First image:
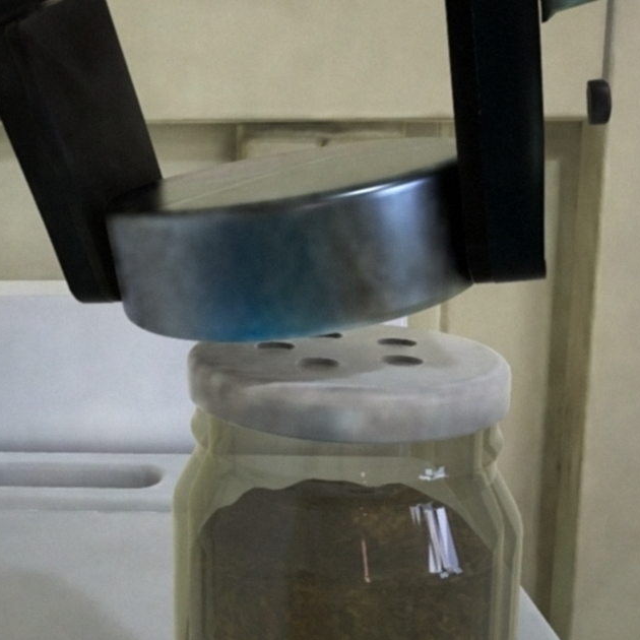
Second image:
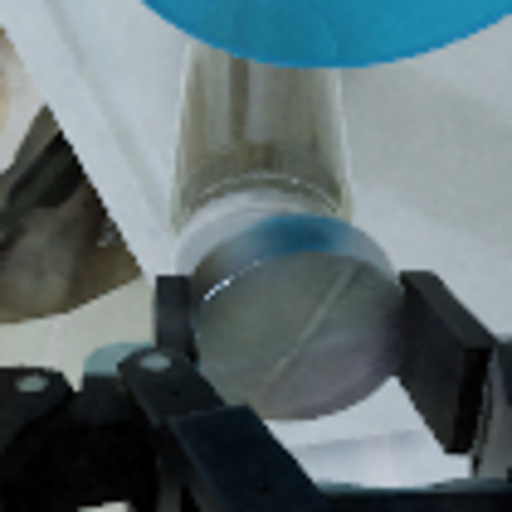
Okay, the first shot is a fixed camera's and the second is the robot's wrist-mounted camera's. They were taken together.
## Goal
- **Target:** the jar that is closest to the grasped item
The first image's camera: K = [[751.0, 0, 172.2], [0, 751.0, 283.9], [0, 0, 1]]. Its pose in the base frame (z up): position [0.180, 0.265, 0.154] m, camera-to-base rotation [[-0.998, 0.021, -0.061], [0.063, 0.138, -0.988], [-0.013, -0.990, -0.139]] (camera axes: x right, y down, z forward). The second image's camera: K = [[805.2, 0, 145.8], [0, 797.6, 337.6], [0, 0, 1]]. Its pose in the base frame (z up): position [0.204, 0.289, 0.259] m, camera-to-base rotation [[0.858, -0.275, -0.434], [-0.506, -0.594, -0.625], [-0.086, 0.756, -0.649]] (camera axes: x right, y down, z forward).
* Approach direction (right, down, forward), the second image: [0.09, -0.76, 0.65]
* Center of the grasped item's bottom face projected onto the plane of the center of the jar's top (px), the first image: (297, 344)
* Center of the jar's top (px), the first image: (341, 348)
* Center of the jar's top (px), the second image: (260, 274)
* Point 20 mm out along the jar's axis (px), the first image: (344, 186)
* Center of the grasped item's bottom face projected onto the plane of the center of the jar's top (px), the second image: (286, 276)
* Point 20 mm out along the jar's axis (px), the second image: (261, 343)
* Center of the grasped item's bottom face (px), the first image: (298, 280)
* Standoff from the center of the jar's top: 8.2 mm
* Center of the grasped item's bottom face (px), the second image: (287, 303)
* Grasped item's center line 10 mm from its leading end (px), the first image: (287, 203)

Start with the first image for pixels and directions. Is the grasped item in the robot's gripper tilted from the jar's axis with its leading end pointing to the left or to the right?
Right

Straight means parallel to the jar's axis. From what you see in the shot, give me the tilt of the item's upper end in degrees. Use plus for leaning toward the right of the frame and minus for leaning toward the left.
-8°

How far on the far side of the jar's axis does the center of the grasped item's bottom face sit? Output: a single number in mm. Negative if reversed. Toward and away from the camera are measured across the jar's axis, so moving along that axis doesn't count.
1.6
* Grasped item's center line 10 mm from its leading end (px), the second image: (295, 333)

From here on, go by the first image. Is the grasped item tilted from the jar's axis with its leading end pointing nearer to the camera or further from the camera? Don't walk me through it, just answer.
Further

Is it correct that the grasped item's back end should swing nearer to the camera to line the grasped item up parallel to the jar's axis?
No
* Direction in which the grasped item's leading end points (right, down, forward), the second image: [-0.02, -0.64, 0.77]

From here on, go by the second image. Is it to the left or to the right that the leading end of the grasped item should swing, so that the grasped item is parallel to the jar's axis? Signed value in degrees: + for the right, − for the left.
7

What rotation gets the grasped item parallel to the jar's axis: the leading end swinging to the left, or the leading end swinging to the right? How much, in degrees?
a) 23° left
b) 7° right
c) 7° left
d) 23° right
b

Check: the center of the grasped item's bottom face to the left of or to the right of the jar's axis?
Right
